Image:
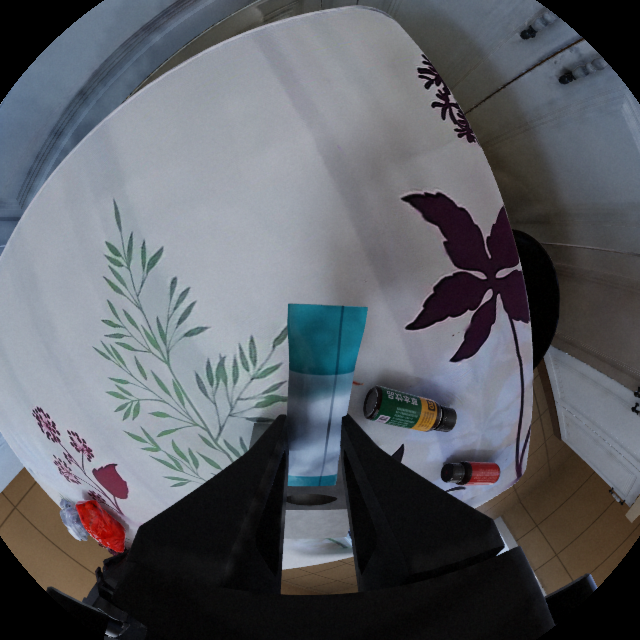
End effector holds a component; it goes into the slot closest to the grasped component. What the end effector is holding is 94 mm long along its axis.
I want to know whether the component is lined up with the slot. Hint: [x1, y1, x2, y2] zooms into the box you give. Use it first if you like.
[190, 280, 480, 570]
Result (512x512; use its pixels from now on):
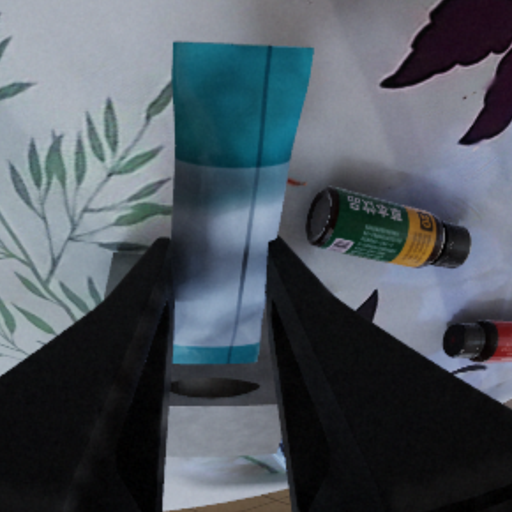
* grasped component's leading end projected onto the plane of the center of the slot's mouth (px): [208, 394]

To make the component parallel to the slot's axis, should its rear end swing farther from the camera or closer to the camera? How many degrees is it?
farther, 5°
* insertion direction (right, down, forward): [-0.08, 0.96, 0.27]
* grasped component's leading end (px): [212, 363]
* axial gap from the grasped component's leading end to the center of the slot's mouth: 16.8 mm
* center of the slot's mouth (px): [211, 387]
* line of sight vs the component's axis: 34°

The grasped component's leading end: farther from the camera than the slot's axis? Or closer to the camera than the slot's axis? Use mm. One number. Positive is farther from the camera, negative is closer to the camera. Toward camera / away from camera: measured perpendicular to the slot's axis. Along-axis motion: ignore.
-2.9
